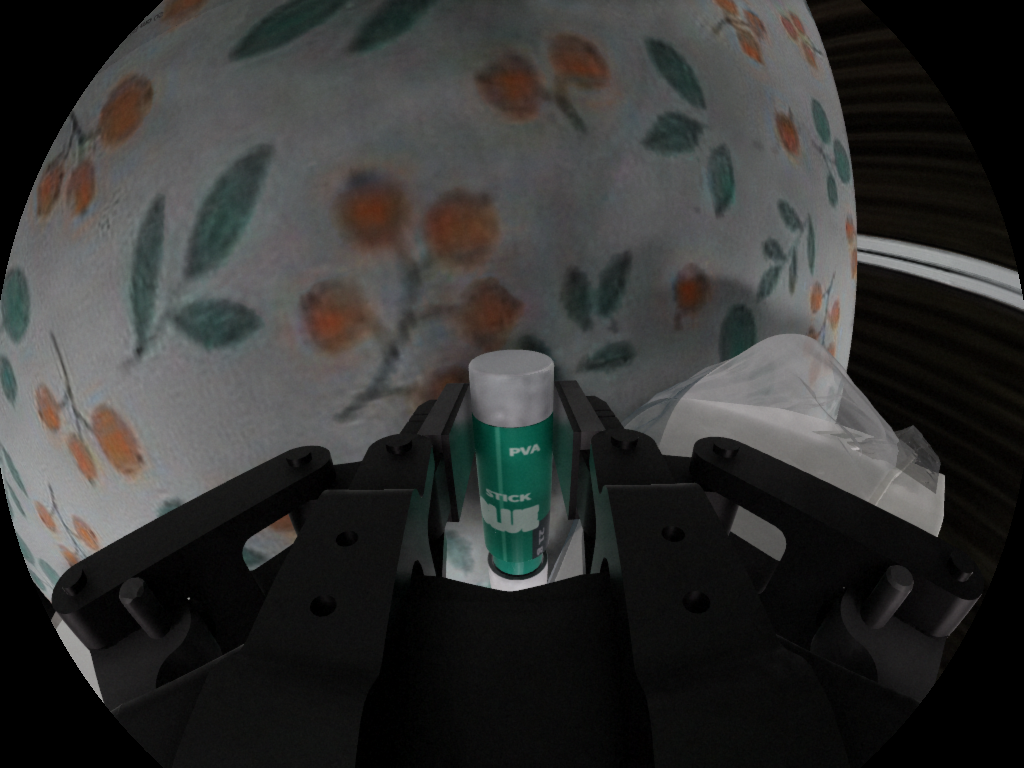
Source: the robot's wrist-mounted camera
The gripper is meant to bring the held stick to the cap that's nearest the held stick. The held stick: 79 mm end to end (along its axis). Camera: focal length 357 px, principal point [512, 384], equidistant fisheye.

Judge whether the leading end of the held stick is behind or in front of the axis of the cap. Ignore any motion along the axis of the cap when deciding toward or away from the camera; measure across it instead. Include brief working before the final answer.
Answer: Leading end at [517, 556], cap at [517, 557]
Gap along the axis ≈ 2.6 mm
Pushed straight in, it lands at [517, 560]
Its miss has a component of 3.4 px toward the viewer
Scale that way ≈ 1.83 px/mm
Offset = 3.4 / 1.83 = 1.9 mm
Answer: in front
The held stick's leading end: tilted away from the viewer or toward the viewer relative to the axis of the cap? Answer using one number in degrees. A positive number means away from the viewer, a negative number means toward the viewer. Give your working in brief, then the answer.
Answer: If it were straight, the held stick would be seen about 41° from end-on
It's seen about 41° from end-on
Its back end leans 41 - 41 = 0°
Answer: 0
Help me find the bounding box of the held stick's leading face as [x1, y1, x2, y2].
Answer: [492, 539, 542, 575]
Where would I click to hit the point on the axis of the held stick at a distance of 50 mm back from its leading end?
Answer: [514, 450]
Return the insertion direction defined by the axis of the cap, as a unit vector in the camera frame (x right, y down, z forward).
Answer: [0.04, 0.93, 0.36]
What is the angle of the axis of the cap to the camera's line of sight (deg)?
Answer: 41 deg
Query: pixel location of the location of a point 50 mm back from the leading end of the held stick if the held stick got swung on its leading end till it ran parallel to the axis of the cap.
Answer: [513, 449]
